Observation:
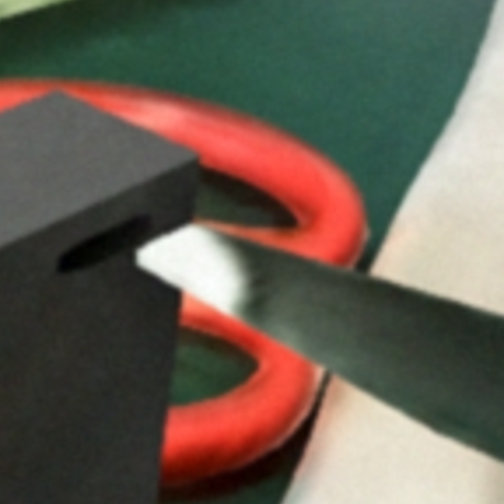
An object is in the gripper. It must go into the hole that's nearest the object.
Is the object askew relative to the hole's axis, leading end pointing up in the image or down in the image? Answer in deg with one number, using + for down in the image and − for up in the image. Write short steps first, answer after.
Leading end at [166, 242]
20 mm back along its center line: [358, 324]
If it were straight, that would be at [357, 335]
The difference has a component of 10.4 px up in the image
At about 12.35 px/mm, that's 10.4 / 12.35 = 0.8 mm
Its rear end leans asin(0.8 / 20) = 2° that way, so its leading end points down in the image
Answer: +2
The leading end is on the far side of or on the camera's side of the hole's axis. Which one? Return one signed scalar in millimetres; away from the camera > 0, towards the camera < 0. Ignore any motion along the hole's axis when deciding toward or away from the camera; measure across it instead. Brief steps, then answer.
Leading end at [166, 242], hole at [105, 245]
Gap along the axis ≈ 2.7 mm
Pushed straight in, it lands at [142, 231]
Its miss has a component of 27.0 px away from the camera
Scale that way ≈ 6.2 px/mm
Offset = 27.0 / 6.2 = 4.4 mm
Answer: +4.4
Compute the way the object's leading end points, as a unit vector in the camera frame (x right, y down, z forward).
[-0.79, -0.35, 0.50]
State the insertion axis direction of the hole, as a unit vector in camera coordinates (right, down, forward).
[-0.79, -0.40, 0.47]
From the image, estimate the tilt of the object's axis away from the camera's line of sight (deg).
57
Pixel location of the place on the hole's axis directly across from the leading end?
[129, 257]
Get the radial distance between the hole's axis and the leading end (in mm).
5.0
